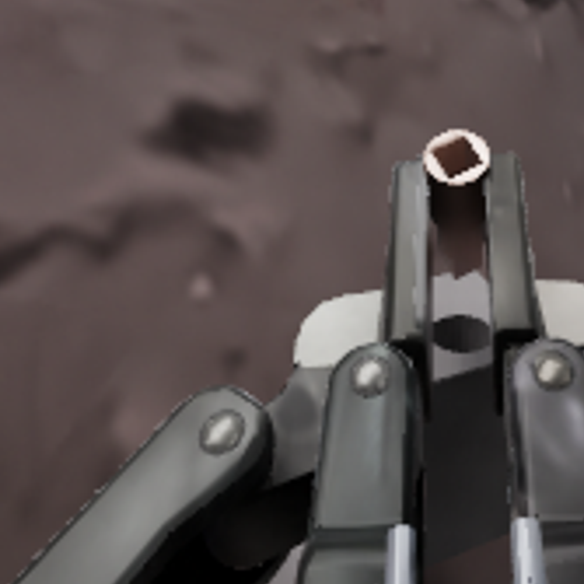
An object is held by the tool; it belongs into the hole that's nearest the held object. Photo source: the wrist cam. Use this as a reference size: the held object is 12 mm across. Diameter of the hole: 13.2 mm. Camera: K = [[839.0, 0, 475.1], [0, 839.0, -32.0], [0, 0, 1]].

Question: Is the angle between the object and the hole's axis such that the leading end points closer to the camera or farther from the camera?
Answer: farther
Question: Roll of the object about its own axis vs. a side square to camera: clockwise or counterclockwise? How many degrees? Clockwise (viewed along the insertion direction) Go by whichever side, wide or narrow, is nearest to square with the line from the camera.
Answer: 25 degrees counterclockwise
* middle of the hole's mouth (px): (461, 333)
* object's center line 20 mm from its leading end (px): (459, 203)
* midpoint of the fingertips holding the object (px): (457, 194)
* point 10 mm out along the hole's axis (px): (463, 286)
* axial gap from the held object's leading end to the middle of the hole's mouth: 14.9 mm
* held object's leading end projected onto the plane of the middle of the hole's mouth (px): (459, 331)
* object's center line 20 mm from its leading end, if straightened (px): (465, 165)
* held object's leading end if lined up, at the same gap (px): (464, 263)
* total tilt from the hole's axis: 32 degrees
